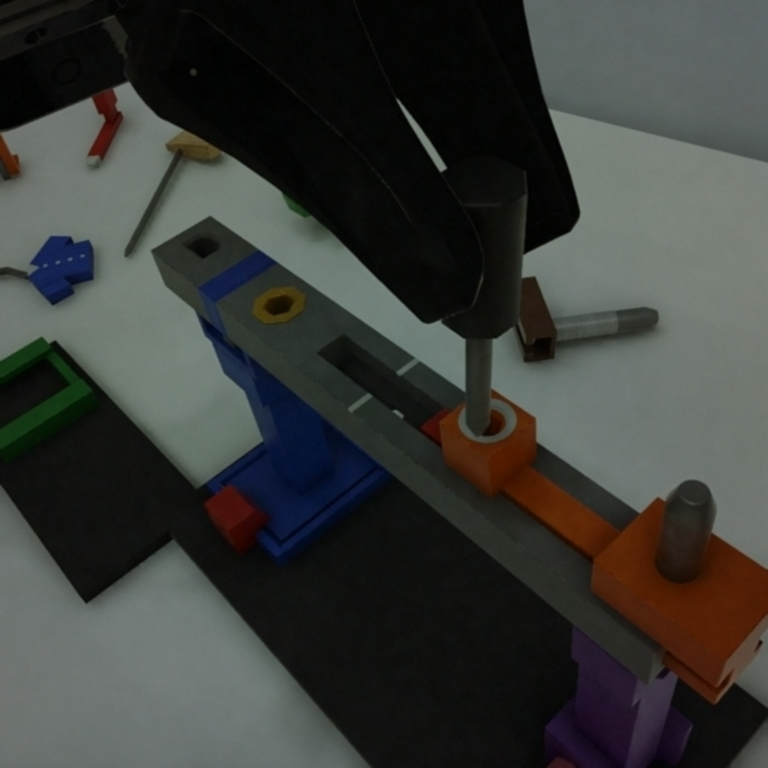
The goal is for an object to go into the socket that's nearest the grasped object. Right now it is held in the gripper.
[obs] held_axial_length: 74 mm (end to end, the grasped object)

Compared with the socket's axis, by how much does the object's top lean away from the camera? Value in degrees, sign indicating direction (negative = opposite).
-1
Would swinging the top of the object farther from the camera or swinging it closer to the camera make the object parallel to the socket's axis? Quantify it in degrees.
1 degree farther
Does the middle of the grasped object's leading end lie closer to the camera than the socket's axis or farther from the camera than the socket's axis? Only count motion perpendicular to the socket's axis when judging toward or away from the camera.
Closer
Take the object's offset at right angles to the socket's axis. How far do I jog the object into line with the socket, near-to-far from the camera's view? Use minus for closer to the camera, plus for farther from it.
+9.7 mm
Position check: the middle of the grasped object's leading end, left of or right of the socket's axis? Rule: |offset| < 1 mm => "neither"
Left
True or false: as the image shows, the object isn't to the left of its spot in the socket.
False
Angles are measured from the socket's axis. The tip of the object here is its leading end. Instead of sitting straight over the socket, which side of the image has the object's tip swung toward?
Left
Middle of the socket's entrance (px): (487, 420)
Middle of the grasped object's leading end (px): (477, 433)
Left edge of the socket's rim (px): (467, 421)
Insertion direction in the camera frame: [0.13, 0.68, 0.72]
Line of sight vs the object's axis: 39 degrees
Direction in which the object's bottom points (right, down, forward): [0.07, 0.67, 0.74]
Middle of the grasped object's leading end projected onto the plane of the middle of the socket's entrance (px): (478, 450)
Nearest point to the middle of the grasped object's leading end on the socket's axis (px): (486, 403)
